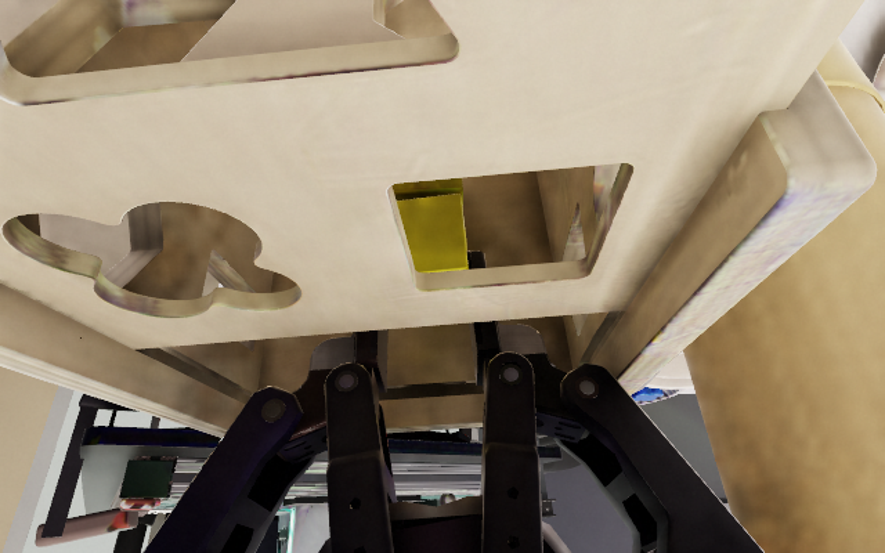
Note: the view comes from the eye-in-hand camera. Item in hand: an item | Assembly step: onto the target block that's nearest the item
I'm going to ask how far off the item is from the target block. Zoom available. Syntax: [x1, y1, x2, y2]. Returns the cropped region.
[330, 150, 480, 300]
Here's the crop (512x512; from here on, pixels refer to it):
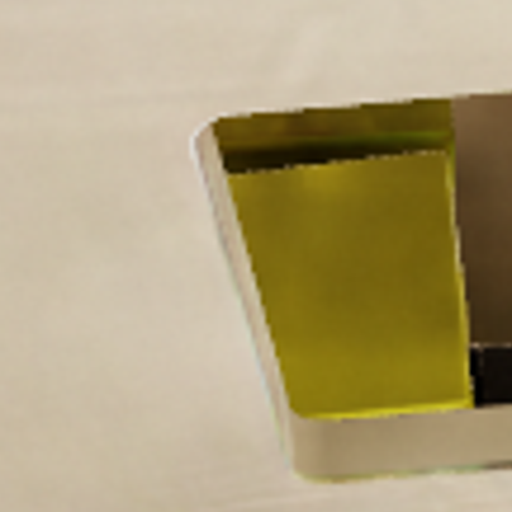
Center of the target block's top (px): [314, 229]
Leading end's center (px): [313, 252]
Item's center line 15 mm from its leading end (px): [319, 378]
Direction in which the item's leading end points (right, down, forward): [-0.06, -0.88, 0.48]
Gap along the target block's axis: 5.6 mm

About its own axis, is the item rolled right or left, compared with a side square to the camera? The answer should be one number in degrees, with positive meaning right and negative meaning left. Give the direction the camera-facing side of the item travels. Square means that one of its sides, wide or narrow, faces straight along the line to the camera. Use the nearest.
-7

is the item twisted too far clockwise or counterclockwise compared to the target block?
counterclockwise

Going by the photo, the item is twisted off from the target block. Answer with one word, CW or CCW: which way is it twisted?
CCW

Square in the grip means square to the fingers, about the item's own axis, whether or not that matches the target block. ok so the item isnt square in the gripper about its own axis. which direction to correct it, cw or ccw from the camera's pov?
cw

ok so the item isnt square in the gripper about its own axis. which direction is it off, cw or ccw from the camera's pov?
ccw

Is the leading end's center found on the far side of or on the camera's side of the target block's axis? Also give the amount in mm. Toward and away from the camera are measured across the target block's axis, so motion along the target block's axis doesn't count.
Camera's side, 4.0 mm
